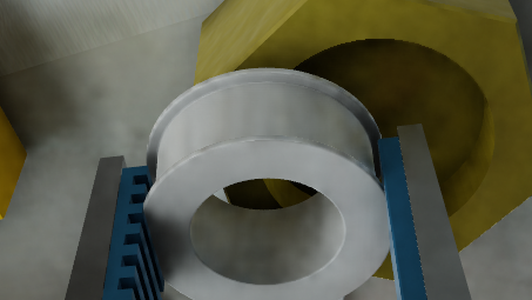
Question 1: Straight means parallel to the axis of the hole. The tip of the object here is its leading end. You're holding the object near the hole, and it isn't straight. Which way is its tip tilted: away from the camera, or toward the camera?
toward
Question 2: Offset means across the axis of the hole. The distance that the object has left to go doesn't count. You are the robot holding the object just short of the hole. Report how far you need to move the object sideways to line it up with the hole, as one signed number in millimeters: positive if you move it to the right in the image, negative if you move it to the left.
+17.2 mm
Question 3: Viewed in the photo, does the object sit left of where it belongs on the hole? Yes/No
Yes
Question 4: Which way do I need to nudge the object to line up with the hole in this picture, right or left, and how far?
Right, 17.2 mm
